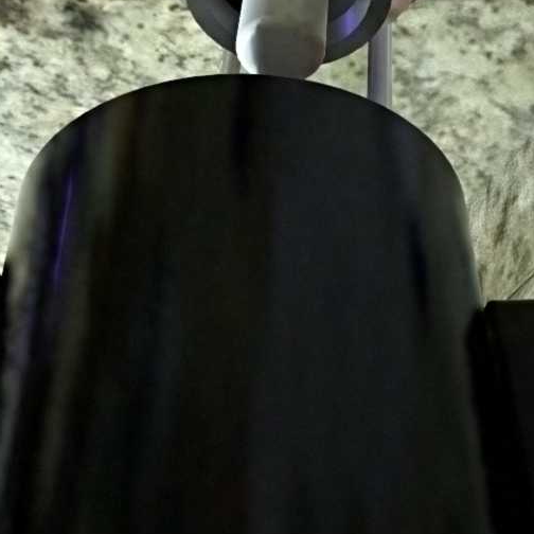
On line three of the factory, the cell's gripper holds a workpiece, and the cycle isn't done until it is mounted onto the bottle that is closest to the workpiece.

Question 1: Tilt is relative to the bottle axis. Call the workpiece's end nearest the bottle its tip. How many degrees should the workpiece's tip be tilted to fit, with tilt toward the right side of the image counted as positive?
5°

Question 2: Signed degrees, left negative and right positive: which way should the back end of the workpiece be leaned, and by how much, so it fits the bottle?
-5°

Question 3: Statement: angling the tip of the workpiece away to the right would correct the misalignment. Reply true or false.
true

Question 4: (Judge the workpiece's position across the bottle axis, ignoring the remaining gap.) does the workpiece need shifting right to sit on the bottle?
yes

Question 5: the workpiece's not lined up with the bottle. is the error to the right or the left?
to the left

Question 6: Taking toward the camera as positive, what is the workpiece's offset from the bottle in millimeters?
-4 mm
